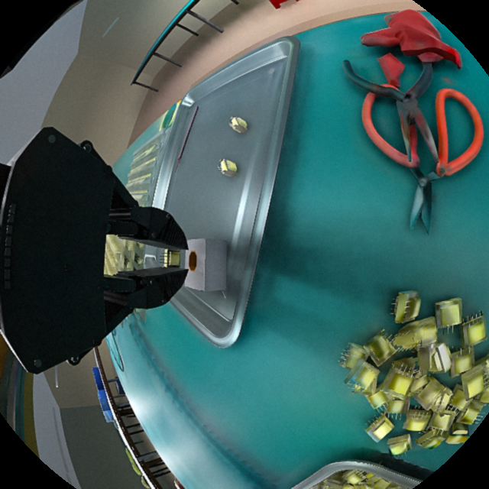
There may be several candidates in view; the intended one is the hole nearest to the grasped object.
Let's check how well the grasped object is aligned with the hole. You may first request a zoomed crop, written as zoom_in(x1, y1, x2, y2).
zoom_in(130, 210, 230, 310)
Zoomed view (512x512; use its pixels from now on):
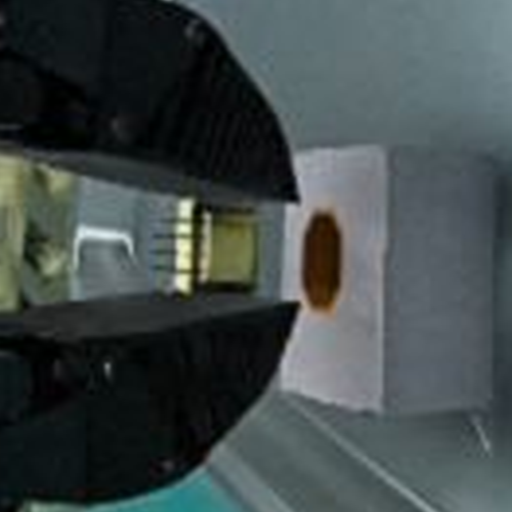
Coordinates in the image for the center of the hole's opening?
(321, 260)
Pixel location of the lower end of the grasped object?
(251, 249)
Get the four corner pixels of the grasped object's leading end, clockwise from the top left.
(245, 203), (261, 202), (257, 296), (241, 294)
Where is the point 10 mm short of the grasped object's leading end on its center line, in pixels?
(204, 246)
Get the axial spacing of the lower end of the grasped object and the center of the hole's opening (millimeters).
20.1
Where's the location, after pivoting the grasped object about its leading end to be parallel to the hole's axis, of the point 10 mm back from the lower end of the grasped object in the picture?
(204, 247)
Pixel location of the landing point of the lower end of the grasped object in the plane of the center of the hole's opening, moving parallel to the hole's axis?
(339, 252)
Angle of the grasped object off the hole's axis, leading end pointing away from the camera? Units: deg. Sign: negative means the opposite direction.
1
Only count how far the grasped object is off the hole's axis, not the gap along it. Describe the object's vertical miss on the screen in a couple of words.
Too far up
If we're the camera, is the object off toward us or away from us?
toward us
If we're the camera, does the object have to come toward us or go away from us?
away from us
